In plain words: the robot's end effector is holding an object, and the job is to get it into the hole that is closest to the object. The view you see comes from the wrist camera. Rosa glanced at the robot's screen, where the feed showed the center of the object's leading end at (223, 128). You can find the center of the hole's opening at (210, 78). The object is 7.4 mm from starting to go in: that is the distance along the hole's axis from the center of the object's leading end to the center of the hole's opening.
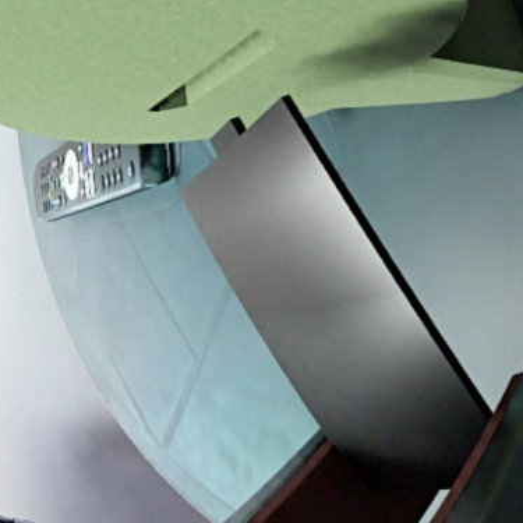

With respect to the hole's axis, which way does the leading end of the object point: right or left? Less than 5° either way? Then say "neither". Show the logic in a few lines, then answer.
Leading end at (223, 128)
50 mm back along its center line: (419, 441)
If it were straight, that would be at (297, 489)
The difference has a component of 129.8 px right
At about 7.97 px/mm, that's 129.8 / 7.97 = 16.3 mm
Its back end leans asin(16.3 / 50) = 19° that way, so its leading end points left
Answer: Left

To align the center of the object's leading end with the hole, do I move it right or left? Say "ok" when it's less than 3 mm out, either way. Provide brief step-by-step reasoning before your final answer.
Leading end at (223, 128), hole at (210, 78)
Gap along the axis ≈ 7.4 mm
Pushed straight in, it lands at (215, 77)
Its miss has a component of 5.3 px right
Scale that way ≈ 7.27 px/mm
Offset = 5.3 / 7.27 = 0.7 mm
Answer: ok

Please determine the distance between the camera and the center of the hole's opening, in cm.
7.7 cm

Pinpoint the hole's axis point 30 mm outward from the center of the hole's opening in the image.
(249, 298)

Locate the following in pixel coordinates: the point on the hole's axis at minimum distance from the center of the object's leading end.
(218, 129)
